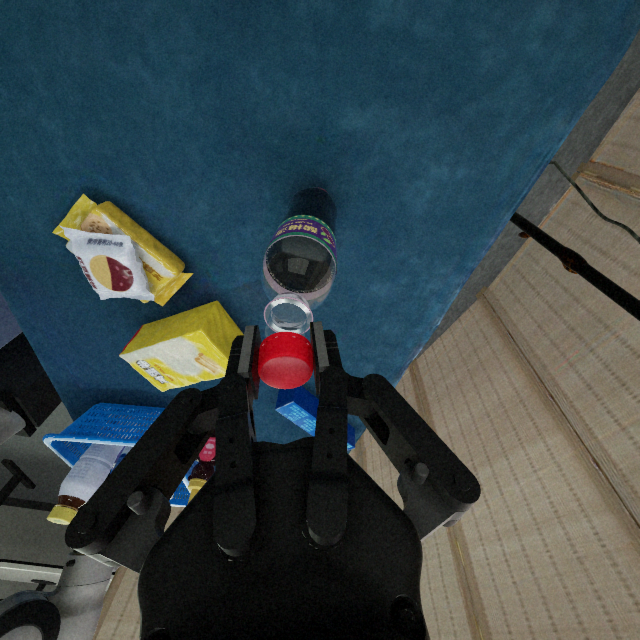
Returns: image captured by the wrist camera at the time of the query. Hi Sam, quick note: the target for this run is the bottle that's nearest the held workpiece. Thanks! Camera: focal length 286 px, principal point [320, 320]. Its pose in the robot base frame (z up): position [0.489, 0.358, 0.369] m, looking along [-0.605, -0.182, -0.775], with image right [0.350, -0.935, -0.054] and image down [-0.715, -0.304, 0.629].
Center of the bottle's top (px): [284, 334]
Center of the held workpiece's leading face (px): [286, 351]
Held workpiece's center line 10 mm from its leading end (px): [285, 363]
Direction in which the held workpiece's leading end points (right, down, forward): [-0.08, -0.63, 0.77]
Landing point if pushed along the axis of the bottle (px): [289, 334]
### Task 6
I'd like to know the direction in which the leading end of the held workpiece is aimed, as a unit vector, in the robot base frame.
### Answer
[-0.04, 0.13, -0.99]
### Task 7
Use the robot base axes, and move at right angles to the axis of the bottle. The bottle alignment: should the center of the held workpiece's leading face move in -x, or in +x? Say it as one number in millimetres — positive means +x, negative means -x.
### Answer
-1
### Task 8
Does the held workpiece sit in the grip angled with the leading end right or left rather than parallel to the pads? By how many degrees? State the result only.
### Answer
Right, 1 degree
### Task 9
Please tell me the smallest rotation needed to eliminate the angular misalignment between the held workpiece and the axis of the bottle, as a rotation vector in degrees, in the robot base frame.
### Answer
[-7, -3, 0]
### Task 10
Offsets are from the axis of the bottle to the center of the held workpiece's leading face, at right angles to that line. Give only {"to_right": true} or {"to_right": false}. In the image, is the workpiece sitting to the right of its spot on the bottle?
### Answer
{"to_right": true}
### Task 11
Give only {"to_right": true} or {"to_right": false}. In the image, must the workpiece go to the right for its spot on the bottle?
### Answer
{"to_right": false}
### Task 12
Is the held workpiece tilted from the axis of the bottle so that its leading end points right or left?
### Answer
Left
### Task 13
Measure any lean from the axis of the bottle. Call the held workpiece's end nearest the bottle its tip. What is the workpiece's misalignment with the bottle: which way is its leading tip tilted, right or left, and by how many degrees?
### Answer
Left, 8 degrees
